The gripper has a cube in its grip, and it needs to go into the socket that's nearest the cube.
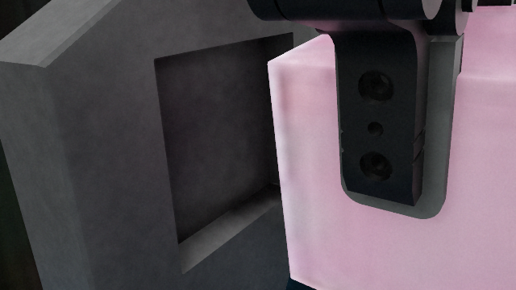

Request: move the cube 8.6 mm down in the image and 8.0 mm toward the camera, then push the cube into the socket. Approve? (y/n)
No. Twist the cube 7° clockwise, as seen from its tail end. Then make that move, and guide it straight in.

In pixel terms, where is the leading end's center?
(335,133)

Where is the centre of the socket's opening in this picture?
(243,141)

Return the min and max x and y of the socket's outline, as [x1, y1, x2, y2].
[152, 31, 295, 275]

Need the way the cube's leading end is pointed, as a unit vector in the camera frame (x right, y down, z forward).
[-0.81, -0.18, 0.56]

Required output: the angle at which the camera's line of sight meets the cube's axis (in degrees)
66°

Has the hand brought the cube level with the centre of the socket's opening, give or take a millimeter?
no

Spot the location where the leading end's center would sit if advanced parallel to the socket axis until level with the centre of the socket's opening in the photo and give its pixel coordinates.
(260,120)

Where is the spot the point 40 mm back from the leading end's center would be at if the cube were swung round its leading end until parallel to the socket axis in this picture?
(468,155)

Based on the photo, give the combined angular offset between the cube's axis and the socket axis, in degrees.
0°
